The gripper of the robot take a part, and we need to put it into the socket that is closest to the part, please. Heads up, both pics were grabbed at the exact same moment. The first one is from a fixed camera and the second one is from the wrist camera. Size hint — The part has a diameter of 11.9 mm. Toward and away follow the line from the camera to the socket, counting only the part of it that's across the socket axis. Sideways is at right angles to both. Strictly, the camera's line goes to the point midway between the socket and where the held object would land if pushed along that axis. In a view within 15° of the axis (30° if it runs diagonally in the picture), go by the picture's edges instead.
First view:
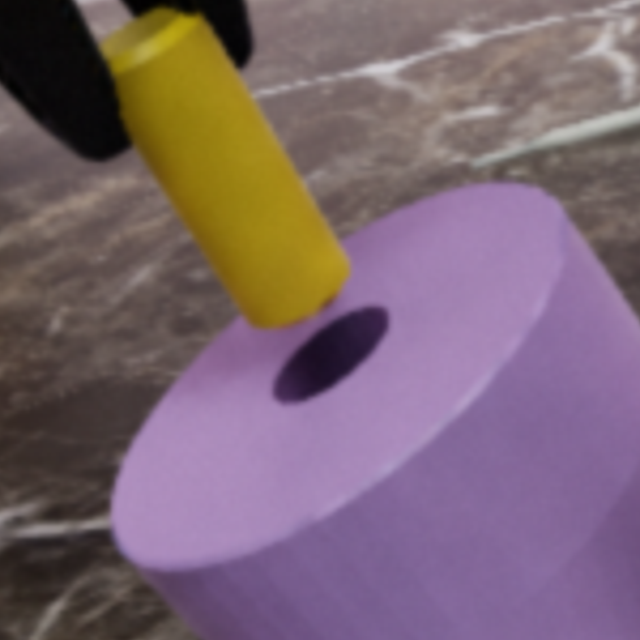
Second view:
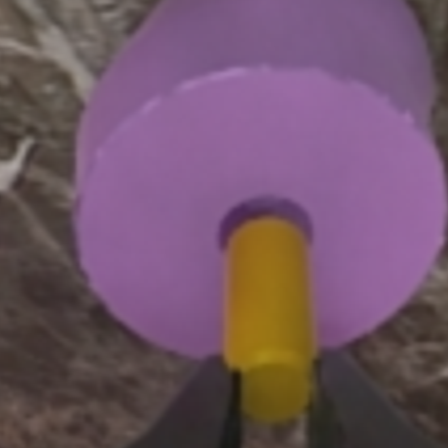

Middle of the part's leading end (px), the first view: (303, 298)
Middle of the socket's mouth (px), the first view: (331, 353)
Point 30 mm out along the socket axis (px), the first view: (156, 131)
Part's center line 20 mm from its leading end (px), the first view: (203, 137)
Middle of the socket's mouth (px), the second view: (265, 235)
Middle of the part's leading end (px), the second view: (267, 248)
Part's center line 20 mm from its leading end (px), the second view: (270, 332)
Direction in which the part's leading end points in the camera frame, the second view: [-0.05, -0.63, 0.78]
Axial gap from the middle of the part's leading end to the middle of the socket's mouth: 8.2 mm
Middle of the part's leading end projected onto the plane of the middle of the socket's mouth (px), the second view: (261, 213)
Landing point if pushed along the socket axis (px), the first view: (349, 357)
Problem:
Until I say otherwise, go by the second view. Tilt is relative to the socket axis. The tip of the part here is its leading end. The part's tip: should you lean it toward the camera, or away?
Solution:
toward
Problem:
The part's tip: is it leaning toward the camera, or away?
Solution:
away
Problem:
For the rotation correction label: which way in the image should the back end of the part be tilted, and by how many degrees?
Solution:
Right, 3.9°
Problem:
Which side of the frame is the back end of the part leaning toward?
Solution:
Left
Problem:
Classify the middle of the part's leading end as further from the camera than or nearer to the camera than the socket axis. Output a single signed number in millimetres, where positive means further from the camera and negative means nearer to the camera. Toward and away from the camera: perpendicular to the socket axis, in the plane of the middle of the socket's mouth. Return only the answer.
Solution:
-4.2
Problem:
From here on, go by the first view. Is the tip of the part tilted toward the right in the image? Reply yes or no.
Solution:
no
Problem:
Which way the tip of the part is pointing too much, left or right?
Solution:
It points too much to the left.
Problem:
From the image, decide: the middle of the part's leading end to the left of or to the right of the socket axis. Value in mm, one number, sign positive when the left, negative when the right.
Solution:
-1.2
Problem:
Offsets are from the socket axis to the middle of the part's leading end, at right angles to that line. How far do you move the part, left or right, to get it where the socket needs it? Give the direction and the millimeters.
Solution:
1.2 mm left
